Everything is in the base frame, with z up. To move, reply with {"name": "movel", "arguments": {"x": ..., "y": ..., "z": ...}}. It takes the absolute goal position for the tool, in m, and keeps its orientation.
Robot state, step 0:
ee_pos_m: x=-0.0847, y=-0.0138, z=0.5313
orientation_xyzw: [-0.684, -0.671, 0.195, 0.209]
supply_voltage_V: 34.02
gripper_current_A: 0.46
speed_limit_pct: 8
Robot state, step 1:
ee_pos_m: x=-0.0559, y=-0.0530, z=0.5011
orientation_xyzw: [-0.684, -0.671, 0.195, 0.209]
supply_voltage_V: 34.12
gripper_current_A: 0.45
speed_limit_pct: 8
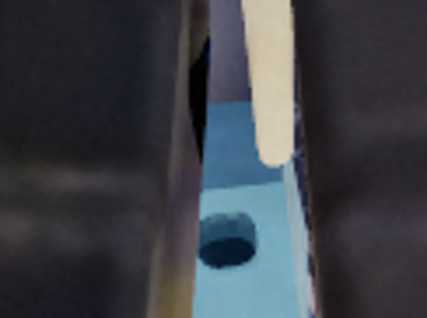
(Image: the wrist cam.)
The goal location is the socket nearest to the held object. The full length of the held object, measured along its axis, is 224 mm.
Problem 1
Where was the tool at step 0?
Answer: x=-0.0847, y=-0.0138, z=0.5313
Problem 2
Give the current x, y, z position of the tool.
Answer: x=-0.0559, y=-0.0530, z=0.5011
